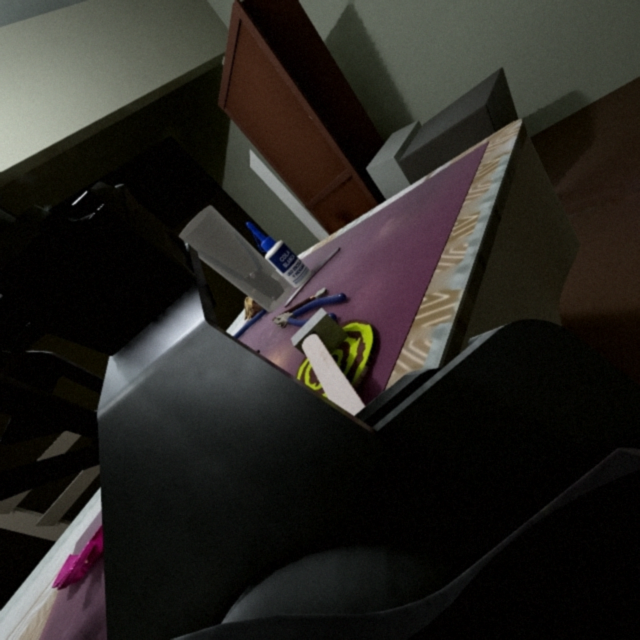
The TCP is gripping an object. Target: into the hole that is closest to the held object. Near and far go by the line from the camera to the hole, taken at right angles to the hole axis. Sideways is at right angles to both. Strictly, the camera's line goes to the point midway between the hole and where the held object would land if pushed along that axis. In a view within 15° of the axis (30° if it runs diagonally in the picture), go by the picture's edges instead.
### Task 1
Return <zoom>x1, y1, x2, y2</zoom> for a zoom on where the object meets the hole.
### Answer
<zoom>270, 280, 370, 380</zoom>
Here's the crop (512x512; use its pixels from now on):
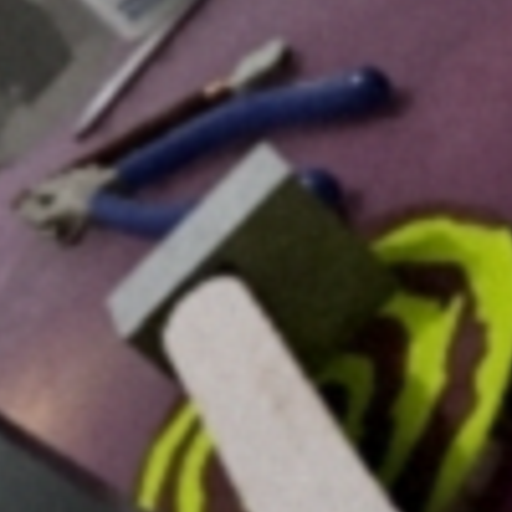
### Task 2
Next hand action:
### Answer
Swing the object's back end 7 degrees to the near side, pivoting on its leading end. Roll it 5 degrees counterclockwise, as seen from its back end. Move the object 2 mm to the far side. Then push it straight in.
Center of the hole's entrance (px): (199, 302)
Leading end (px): (195, 298)
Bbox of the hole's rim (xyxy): [154, 258, 243, 346]
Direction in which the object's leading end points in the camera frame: [-0.32, -0.41, 0.86]
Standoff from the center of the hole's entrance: 2 mm
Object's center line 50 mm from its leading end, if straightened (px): (261, 413)
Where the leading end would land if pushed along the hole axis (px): (193, 294)
